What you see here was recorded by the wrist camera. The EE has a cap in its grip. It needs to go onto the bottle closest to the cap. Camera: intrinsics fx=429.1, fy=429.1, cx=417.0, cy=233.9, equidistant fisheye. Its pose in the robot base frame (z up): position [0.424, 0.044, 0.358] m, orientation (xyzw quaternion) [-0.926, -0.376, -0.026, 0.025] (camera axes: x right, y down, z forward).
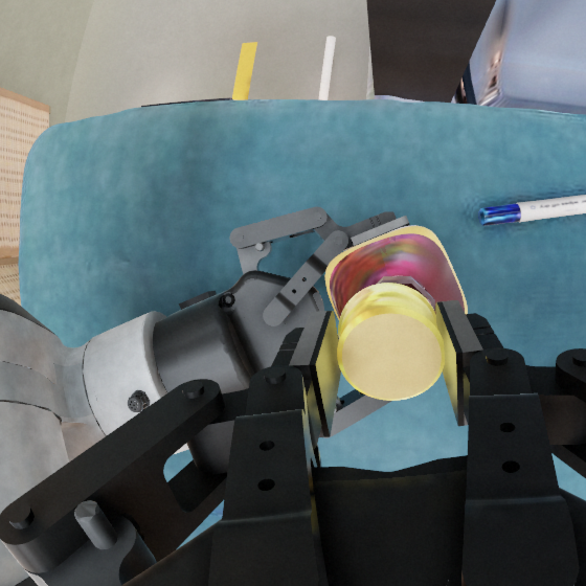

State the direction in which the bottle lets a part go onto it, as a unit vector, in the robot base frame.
[0.00, 0.00, -1.00]
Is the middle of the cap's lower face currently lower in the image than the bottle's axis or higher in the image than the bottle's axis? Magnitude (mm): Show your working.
Leading end at [388, 329], bottle at [398, 316]
Gap along the axis ≈ 7.5 mm
Pushed straight on, it lands at [388, 325]
Its miss has a component of 8.8 px toward the bottom of the picture
Scale that way ≈ 2.78 px/mm
Offset = 8.8 / 2.78 = 3.2 mm
Answer: lower, 3.2 mm
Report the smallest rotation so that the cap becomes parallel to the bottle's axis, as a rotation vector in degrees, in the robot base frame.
[-7, -8, 0]
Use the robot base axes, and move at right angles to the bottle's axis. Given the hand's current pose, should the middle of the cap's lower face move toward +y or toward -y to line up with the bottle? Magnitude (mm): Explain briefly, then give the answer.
Move to the right ≈ 3.5 mm, along [0.72, 0.70, 0.00]
Move toward the bottom of the picture ≈ -3.2 mm, along [0.70, -0.72, 0.00]
y: 3.5 × 0.7 + -3.2 × -0.72 = 4.8 mm
Answer: +y, 4.8 mm
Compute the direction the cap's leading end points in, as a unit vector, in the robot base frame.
[-0.14, 0.12, -0.98]
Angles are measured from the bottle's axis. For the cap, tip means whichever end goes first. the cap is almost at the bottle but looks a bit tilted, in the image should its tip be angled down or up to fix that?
its tip should be angled down.
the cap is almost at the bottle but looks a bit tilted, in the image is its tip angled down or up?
its tip is angled up.
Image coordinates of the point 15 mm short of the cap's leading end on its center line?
[389, 347]
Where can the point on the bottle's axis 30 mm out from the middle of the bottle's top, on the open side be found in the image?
[400, 333]
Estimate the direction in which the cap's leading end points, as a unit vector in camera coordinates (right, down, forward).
[-0.08, -0.16, 0.98]
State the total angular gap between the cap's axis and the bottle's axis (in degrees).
11°
